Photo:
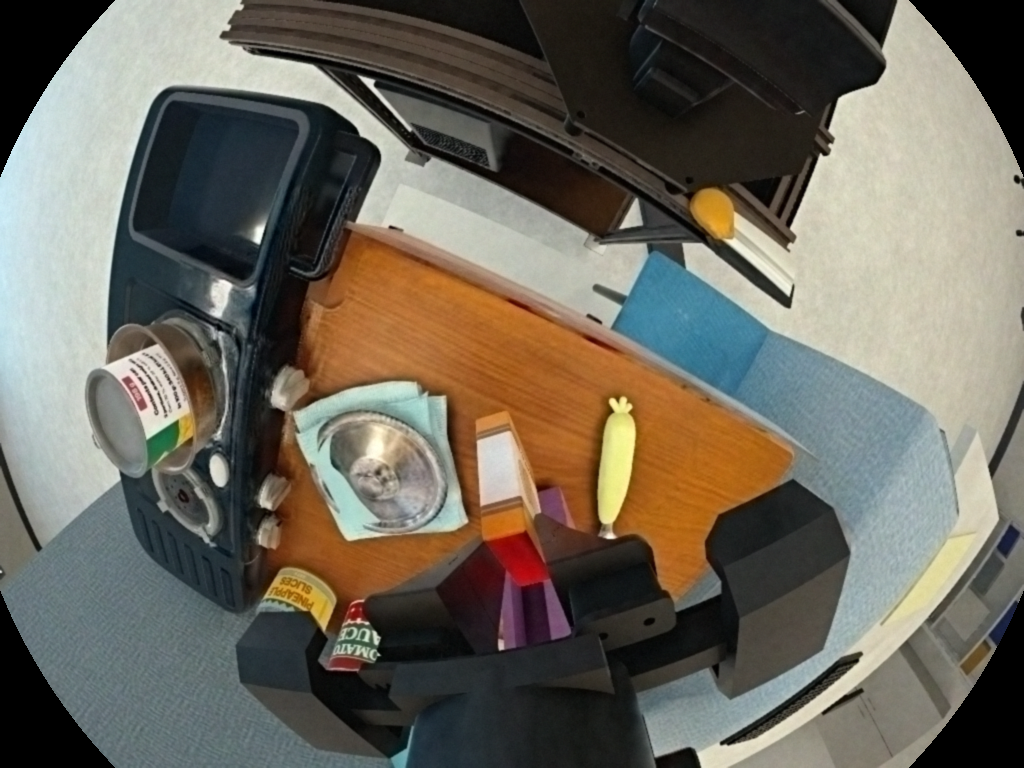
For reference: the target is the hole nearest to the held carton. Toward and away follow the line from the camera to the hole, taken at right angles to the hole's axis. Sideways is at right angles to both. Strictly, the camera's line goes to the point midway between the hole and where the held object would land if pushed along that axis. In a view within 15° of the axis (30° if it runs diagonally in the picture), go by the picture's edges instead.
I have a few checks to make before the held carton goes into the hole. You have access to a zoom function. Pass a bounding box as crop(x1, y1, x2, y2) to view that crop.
crop(380, 370, 720, 710)
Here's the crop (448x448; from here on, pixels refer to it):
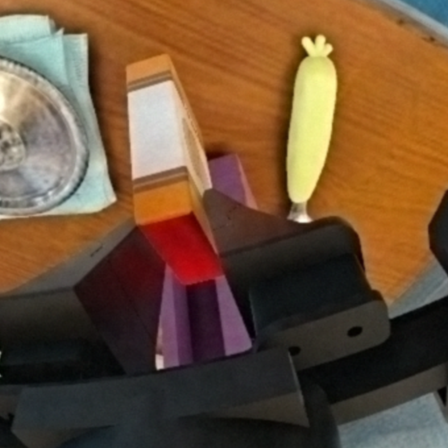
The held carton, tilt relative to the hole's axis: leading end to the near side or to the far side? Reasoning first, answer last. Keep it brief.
If it were straight, the held carton would be seen about 40° from end-on
It's seen about 35° from end-on
Its back end leans 40 - 35 = 5° to the near side, so its leading end points to the far side
So: far side
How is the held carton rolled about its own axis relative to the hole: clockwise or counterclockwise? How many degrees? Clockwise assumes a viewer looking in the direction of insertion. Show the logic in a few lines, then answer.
Across its leading end, its midline runs from (172, 207) to (214, 196)
Matched to the hole, that would run from (172, 206) to (214, 196)
So it's rolled about 1° counterclockwise
So: counterclockwise, 1 degree
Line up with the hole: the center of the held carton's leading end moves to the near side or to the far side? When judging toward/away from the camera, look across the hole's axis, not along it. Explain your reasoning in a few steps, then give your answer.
Leading end at (193, 201), hole at (195, 298)
Gap along the axis ≈ 32.2 mm
Pushed straight in, it lands at (214, 241)
Its miss has a component of 39.5 px to the far side
Scale that way ≈ 1.92 px/mm
Offset = 39.5 / 1.92 = 20.6 mm
So: near side
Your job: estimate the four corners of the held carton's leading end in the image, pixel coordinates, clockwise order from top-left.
(164, 141), (201, 130), (230, 275), (183, 286)
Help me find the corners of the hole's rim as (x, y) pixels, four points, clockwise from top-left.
(168, 234), (207, 224), (228, 374), (180, 382)
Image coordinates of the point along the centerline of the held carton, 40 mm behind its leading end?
(161, 141)
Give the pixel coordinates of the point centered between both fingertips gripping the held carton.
(187, 204)
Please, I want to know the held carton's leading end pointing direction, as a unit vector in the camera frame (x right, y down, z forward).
[0.30, 0.77, 0.57]
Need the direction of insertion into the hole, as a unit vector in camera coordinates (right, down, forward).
[0.32, 0.80, 0.51]
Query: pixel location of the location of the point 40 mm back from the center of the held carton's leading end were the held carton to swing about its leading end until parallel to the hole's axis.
(158, 136)
